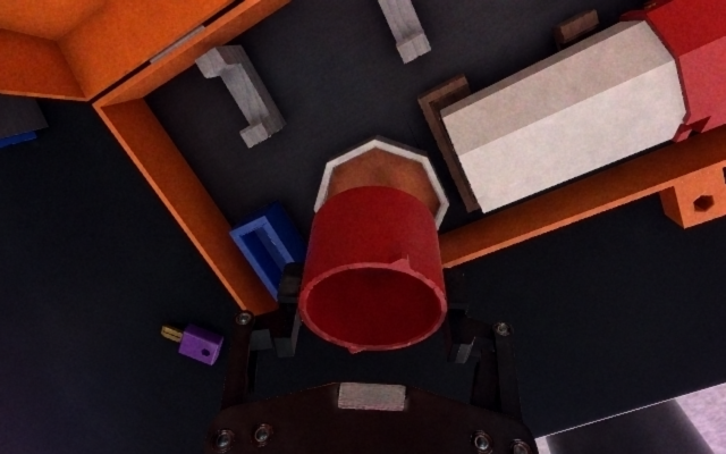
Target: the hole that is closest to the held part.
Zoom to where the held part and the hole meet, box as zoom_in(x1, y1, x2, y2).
zoom_in(200, 30, 510, 340)
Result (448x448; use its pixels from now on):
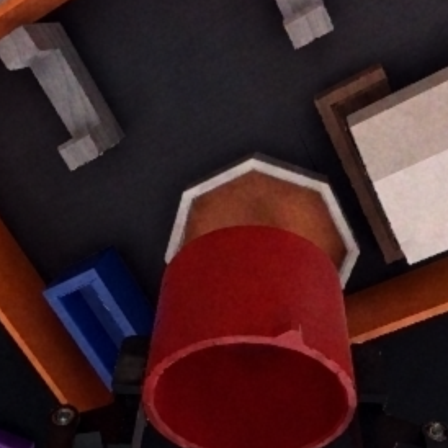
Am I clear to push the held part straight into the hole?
No. Swing the held part's tail end 8° left and 17° closer to the camera, pivoting on its leading end. Then guide it straight in.
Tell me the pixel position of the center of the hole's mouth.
(259, 256)
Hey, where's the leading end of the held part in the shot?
(251, 295)
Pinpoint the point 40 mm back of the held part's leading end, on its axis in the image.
(248, 401)
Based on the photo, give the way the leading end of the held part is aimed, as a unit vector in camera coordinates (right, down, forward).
[0.03, -0.69, 0.72]
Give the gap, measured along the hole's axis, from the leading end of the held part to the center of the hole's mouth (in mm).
32.7 mm
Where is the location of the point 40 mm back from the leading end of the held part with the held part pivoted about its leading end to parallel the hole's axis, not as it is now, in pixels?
(235, 364)
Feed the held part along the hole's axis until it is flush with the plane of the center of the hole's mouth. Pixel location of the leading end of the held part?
(259, 255)
